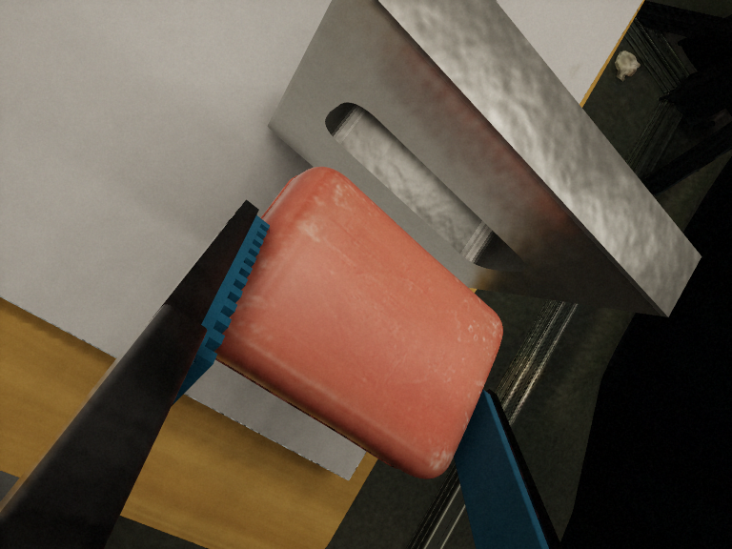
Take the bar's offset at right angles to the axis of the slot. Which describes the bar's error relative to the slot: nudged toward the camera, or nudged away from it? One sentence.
It's nudged toward the camera.

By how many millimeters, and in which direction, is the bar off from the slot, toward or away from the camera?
10.3 mm toward the camera

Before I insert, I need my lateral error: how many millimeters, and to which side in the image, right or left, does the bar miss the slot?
4.4 mm, right

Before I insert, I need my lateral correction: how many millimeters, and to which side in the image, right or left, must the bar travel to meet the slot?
4.4 mm, left

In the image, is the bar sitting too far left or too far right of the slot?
Right

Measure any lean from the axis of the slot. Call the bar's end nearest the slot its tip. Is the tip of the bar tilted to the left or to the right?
The tip is tilted to the left.

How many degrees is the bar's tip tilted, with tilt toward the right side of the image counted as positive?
-5°

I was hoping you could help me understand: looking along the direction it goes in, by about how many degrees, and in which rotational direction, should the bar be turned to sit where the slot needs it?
2° counterclockwise

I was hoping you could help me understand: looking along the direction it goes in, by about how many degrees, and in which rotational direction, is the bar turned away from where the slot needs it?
2° clockwise

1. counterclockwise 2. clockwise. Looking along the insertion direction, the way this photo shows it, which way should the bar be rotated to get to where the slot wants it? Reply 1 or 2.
1

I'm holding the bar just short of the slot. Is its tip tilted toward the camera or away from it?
Away from the camera.
